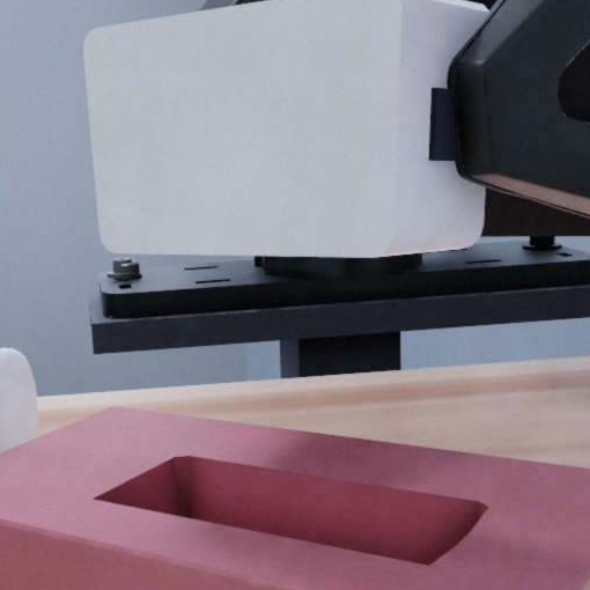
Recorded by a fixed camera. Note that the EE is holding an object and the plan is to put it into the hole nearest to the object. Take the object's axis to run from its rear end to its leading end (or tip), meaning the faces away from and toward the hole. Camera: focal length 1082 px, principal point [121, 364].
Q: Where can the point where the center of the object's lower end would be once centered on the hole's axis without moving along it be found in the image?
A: [279, 255]
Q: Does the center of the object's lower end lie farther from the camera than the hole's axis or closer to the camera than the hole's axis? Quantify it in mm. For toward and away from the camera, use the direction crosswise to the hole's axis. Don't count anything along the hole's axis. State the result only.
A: farther, 0.2 mm
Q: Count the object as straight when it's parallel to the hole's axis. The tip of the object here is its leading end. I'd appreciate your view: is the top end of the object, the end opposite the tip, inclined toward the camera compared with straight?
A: No
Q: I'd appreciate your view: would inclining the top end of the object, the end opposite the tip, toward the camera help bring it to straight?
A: Yes
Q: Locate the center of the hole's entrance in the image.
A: [286, 501]
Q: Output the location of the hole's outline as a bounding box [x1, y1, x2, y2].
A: [92, 454, 497, 566]
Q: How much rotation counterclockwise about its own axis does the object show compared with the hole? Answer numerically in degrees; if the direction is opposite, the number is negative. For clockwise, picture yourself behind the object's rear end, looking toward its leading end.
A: -9
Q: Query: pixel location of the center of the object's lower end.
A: [278, 254]
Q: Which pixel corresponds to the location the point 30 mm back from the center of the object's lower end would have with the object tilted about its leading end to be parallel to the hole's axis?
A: [271, 26]
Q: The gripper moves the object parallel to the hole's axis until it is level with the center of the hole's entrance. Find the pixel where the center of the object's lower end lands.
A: [285, 501]
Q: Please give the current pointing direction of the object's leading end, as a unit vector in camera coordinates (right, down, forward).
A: [0.01, 0.99, 0.16]
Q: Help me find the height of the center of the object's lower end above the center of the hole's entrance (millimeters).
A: 35.6 mm
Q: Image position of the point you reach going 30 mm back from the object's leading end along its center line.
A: [281, 27]
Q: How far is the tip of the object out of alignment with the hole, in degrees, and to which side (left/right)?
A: 3 degrees, left
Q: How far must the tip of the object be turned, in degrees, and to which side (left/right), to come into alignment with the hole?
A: 3 degrees, right
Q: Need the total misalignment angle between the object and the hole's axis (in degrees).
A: 5 degrees
